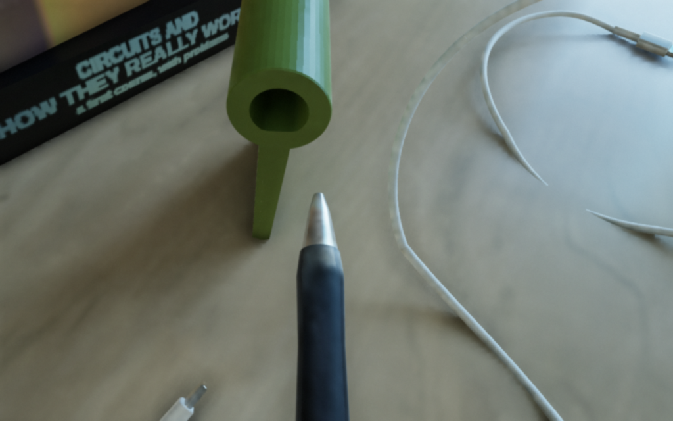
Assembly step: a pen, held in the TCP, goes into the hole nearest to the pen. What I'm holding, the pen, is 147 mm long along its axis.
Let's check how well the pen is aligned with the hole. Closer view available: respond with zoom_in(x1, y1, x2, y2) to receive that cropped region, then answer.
zoom_in(90, 20, 420, 350)
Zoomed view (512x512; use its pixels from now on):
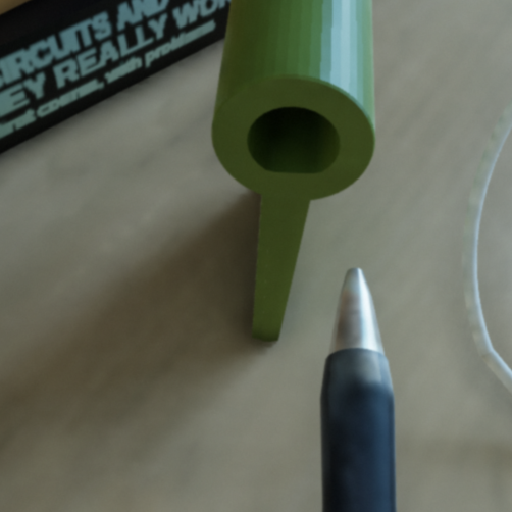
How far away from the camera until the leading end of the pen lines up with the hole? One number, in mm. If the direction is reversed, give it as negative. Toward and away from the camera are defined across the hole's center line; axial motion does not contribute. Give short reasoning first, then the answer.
Leading end at [355, 272], hole at [293, 144]
Gap along the axis ≈ 23.7 mm
Pushed straight in, it lands at [354, 169]
Its miss has a component of 22.8 px away from the camera
Scale that way ≈ 4.36 px/mm
Offset = 22.8 / 4.36 = 5.2 mm
Answer: -5.2
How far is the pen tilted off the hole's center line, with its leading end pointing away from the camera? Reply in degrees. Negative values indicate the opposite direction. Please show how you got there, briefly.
If it were straight, the pen would be seen about 50° from end-on
It's seen about 56° from end-on
Its back end leans 56 - 50 = 6° away from the camera, so its leading end points toward the camera
Answer: -6
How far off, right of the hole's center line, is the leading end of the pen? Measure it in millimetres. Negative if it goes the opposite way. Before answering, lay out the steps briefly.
Leading end at [355, 272], hole at [293, 144]
Gap along the axis ≈ 23.7 mm
Pushed straight in, it lands at [354, 169]
Its miss has a component of 61.5 px right
Scale that way ≈ 5.83 px/mm
Offset = 61.5 / 5.83 = 10.5 mm
Answer: 10.5
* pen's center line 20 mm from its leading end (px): [354, 386]
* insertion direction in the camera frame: [-0.02, -0.78, 0.63]
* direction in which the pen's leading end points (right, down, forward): [-0.01, -0.85, 0.53]
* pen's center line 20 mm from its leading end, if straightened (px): [355, 378]
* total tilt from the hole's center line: 7°
